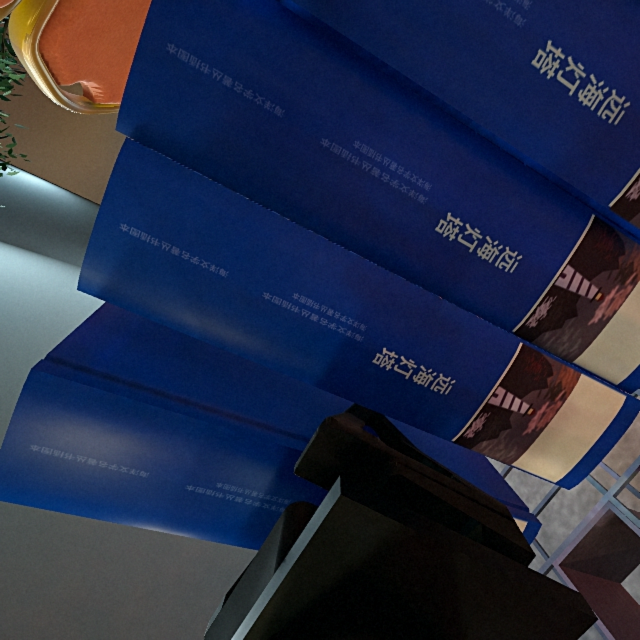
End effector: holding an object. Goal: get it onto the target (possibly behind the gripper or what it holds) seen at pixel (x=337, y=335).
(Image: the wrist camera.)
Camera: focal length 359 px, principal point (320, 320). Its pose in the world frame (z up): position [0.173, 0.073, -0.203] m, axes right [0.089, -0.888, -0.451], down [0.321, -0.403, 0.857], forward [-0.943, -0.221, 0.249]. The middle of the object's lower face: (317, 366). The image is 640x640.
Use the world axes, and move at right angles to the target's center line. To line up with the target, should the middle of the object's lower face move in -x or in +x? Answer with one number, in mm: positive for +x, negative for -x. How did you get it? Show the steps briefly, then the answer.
Move right ≈ 1.7 mm, along [0.29, -0.96, 0.00]
Move away from the camera ≈ 11.7 mm, along [-0.96, -0.29, 0.00]
x: 1.7 × 0.29 + 11.7 × -0.96 = -10.7 mm
Answer: -10.7
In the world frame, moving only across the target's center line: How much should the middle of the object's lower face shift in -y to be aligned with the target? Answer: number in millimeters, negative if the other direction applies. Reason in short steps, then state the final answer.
Move right ≈ 1.7 mm, along [0.29, -0.96, 0.00]
Move away from the camera ≈ 11.7 mm, along [-0.96, -0.29, 0.00]
y: 1.7 × -0.96 + 11.7 × -0.29 = -5.0 mm
Answer: 5.0
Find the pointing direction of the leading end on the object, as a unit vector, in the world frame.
[0.01, -0.03, -1.00]
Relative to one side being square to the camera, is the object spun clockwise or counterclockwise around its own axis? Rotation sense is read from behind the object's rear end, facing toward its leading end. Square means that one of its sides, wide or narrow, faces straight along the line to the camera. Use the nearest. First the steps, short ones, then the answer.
Across its leading end, its midline runs from (121, 287) to (456, 421)
Square to the camera, that would run from (160, 273) to (485, 465)
So it's rolled about 23° clockwise
Answer: Clockwise
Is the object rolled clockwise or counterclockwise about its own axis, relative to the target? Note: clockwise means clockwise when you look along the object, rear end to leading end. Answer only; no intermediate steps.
Clockwise
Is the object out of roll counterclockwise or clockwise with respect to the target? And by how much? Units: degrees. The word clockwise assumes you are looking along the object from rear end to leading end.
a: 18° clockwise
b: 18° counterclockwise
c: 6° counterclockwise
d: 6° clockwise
d
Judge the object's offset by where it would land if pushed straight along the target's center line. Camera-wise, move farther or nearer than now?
Farther
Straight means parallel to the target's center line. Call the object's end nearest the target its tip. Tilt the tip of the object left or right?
Left
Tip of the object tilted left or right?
Right
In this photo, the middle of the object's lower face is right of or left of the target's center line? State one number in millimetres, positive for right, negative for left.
-1.7
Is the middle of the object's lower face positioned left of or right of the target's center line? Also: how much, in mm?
Left, 1.7 mm
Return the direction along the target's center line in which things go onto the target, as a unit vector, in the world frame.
[0.00, 0.00, -1.00]
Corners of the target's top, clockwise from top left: (74, 290), (193, 238), (435, 351), (570, 491)
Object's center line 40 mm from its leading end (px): (285, 421)
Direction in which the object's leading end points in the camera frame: [0.47, -0.84, -0.25]
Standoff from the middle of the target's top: 18.4 mm
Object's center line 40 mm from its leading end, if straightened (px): (287, 422)
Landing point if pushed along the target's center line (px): (332, 338)
